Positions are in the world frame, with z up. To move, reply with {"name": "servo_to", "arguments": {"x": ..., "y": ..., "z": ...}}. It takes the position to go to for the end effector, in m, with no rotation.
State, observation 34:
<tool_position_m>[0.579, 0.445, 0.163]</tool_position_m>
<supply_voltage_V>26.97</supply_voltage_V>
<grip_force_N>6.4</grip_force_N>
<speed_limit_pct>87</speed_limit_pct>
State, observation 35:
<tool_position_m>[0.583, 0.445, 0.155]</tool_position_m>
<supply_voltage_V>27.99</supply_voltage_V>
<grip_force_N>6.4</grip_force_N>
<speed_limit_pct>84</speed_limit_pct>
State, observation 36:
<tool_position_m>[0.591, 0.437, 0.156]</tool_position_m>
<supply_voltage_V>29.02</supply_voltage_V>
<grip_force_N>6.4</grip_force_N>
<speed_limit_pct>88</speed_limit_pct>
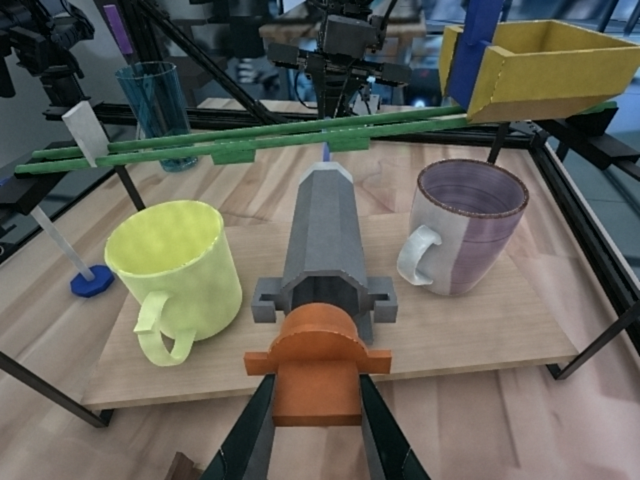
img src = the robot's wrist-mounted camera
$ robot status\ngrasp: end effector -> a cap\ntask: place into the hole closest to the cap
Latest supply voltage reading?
29.02 V
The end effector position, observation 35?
[0.583, 0.445, 0.155]
